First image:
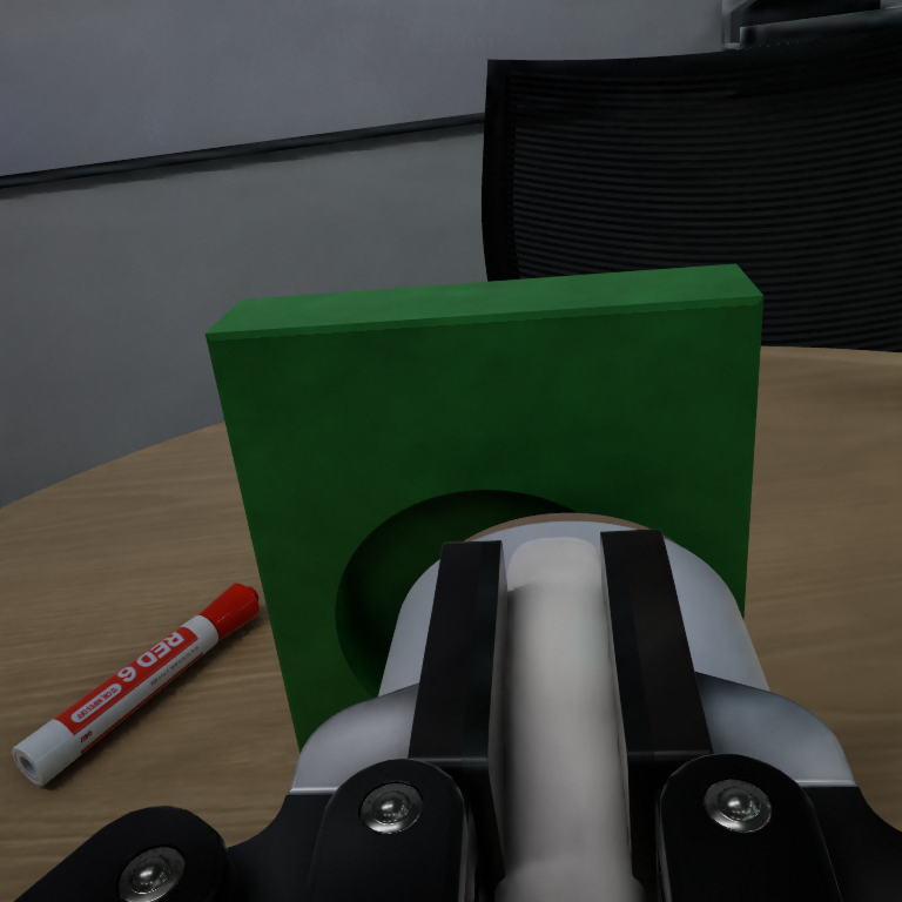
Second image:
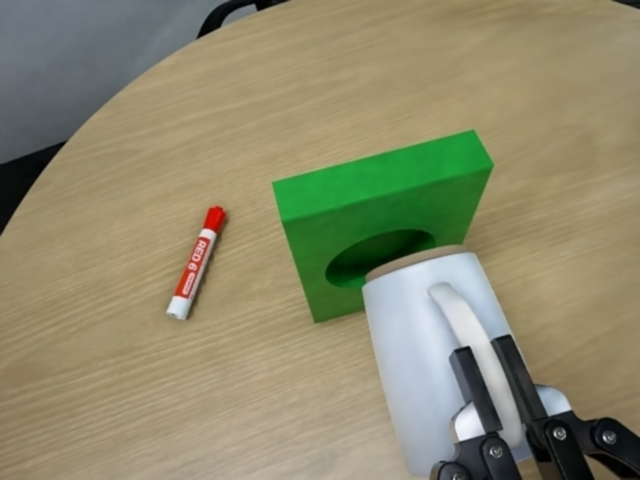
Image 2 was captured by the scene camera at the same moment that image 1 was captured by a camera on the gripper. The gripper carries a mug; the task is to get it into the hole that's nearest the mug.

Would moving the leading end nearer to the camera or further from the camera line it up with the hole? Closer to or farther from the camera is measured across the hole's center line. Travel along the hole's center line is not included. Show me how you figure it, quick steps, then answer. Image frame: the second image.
The second image: leading end at (414, 262), hole at (380, 261)
The first image: leading end at (564, 615), hole at (490, 628)
Let g be the gap along the axis, d the offset away from the second image's camera, and s the offset to the right in the second image
s ≈ 21.8 mm
In the second image it looks 8.1 mm out along the axis: 0.91 g + 0.41 d - 0.01 s = 8.1
In the first image it looks -4.4 mm out along the axis: 0.61 g + 0.75 d - 0.26 s = -4.4
Solving: g = 13.2 mm, d = -9.1 mm
So: further

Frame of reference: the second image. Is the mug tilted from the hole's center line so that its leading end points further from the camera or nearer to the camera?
nearer

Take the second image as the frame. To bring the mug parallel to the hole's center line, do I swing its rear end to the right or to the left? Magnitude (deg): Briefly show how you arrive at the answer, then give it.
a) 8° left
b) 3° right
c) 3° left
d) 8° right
Leading end at (414, 262)
50 mm back along its center line: (437, 333)
If it were straight, that would be at (441, 330)
The difference has a component of 4.0 px to the left
At about 1.57 px/mm, that's 4.0 / 1.57 = 2.5 mm
Its rear end leans asin(2.5 / 50) = 3° that way, so its leading end points to the right
So: b
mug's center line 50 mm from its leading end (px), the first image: (575, 815)
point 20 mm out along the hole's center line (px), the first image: (487, 679)
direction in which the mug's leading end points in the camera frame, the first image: [0.05, -0.65, 0.76]
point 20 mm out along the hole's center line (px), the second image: (389, 285)
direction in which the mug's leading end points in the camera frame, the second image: [-0.26, -0.93, 0.26]
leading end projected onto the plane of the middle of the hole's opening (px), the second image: (407, 246)
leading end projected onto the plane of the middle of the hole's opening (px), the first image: (562, 584)

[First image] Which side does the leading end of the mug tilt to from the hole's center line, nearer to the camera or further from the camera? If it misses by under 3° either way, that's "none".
nearer

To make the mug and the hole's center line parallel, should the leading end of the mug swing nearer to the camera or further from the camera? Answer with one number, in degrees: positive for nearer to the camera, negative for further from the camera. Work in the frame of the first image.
-14
